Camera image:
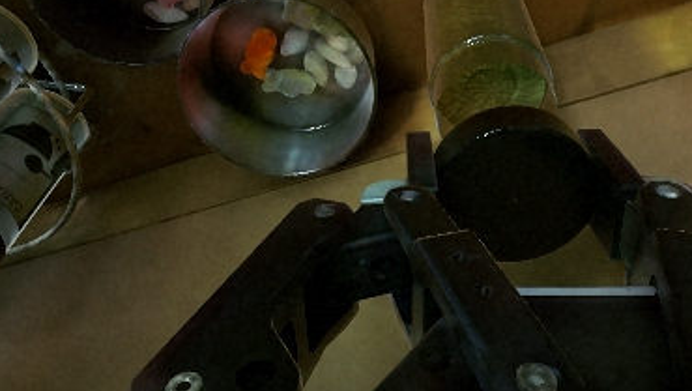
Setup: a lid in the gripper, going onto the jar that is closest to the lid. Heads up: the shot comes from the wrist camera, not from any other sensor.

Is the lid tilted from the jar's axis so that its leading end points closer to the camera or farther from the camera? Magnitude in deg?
farther, 9 degrees

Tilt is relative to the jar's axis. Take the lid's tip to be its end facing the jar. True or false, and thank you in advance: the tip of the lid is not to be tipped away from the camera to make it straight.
True

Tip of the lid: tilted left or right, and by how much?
Left by 3°

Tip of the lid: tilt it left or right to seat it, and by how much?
Right by 3°

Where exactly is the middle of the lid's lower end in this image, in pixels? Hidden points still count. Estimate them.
[507, 174]

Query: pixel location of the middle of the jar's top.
[490, 92]

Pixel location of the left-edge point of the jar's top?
[438, 104]

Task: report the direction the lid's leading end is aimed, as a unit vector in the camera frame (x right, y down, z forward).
[0.02, -0.47, 0.88]

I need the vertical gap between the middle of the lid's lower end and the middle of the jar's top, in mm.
42.5 mm

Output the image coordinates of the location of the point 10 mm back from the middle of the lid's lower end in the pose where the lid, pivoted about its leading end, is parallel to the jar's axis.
[512, 199]

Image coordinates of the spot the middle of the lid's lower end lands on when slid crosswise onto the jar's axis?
[508, 175]

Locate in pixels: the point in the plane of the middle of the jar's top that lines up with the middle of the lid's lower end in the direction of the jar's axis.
[489, 92]
